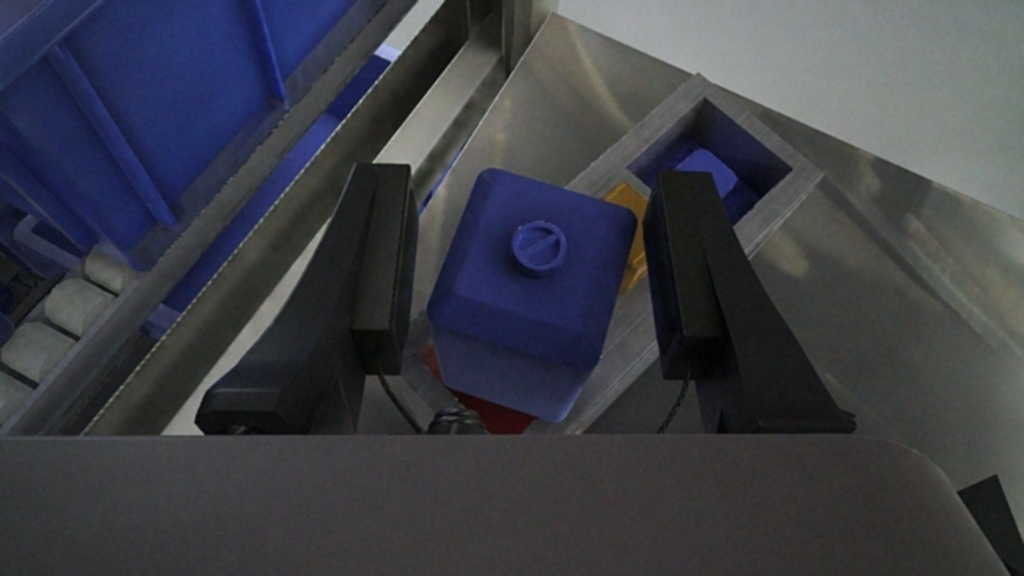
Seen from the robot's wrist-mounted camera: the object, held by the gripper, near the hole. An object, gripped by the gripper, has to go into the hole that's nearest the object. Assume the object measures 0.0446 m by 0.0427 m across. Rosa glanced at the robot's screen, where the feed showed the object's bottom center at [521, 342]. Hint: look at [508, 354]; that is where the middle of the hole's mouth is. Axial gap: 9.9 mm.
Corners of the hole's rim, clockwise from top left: [414, 353], [512, 267], [602, 354], [504, 450]
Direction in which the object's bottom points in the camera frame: [-0.04, 0.36, 0.93]
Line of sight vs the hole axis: 15°
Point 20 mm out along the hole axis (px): [510, 337]
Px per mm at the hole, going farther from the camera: 2.8
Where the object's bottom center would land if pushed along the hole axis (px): [520, 350]
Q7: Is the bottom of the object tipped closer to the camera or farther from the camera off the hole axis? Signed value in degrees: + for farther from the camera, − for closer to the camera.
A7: 0
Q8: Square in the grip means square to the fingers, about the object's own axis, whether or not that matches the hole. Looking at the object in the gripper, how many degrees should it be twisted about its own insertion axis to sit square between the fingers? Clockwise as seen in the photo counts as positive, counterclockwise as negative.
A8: -17°
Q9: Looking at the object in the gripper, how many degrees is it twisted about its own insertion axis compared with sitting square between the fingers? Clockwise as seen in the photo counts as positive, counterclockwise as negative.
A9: 17°
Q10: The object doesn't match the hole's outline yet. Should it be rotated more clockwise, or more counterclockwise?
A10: It should be rotated more clockwise.
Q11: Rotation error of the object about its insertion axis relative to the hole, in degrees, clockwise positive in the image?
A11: -28
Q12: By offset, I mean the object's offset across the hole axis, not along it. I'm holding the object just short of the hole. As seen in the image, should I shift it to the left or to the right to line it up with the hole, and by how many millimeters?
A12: To the left, 3.7 mm
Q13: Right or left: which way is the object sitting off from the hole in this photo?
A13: right
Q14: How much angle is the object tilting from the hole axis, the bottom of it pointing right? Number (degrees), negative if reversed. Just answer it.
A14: -1
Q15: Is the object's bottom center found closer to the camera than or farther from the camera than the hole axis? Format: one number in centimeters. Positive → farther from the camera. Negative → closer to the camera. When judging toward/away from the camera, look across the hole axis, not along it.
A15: 0.20
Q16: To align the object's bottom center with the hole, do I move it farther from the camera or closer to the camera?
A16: Closer
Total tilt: 1°
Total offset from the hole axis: 0.42 cm
